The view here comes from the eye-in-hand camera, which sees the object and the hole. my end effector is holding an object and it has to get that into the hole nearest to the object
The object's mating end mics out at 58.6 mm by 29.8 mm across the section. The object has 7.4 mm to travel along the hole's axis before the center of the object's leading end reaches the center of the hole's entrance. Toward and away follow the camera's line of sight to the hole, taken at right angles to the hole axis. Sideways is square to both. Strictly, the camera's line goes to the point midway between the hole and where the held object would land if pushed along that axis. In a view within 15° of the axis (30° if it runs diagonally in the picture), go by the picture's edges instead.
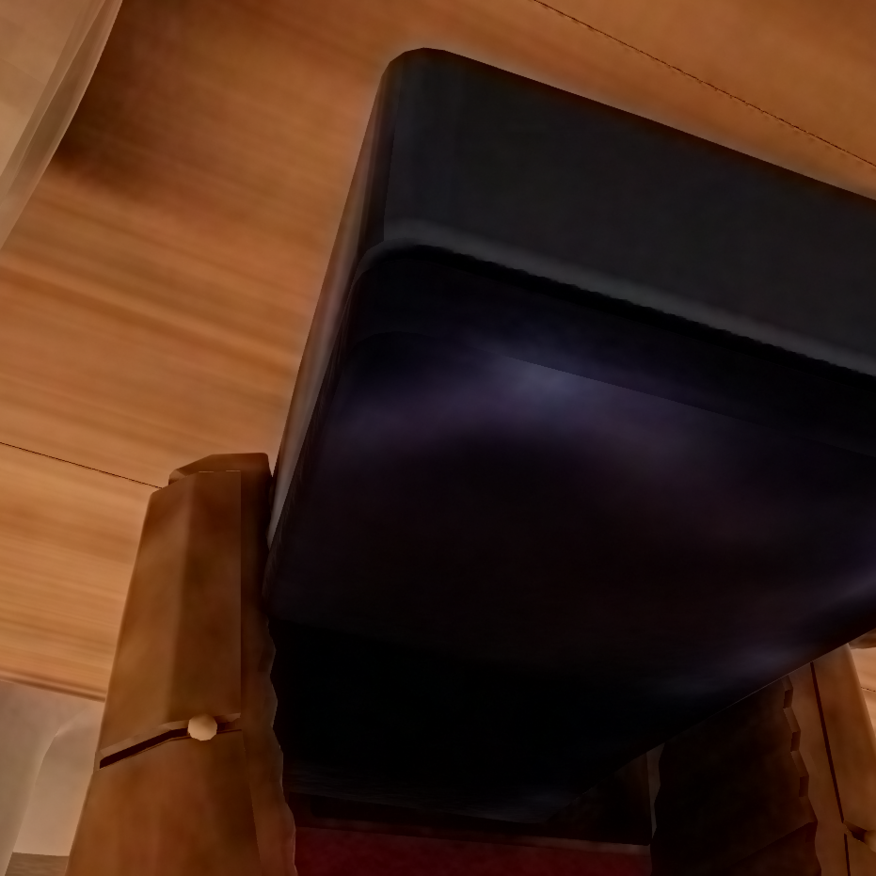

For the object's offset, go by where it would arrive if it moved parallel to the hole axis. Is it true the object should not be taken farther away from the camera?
No
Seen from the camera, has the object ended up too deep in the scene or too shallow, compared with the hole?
Too shallow
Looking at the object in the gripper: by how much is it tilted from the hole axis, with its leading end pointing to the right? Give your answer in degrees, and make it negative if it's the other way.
-9
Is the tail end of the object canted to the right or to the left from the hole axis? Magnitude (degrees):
9 degrees right
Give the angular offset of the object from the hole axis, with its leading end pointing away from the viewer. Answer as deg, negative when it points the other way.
3
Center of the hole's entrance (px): (485, 742)
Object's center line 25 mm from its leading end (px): (425, 679)
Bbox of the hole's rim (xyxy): [308, 644, 653, 846]
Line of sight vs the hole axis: 24 degrees
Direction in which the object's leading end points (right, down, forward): [-0.27, 0.44, 0.86]
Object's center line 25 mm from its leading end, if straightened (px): (406, 662)
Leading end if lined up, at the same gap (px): (493, 726)
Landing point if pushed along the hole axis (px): (384, 739)
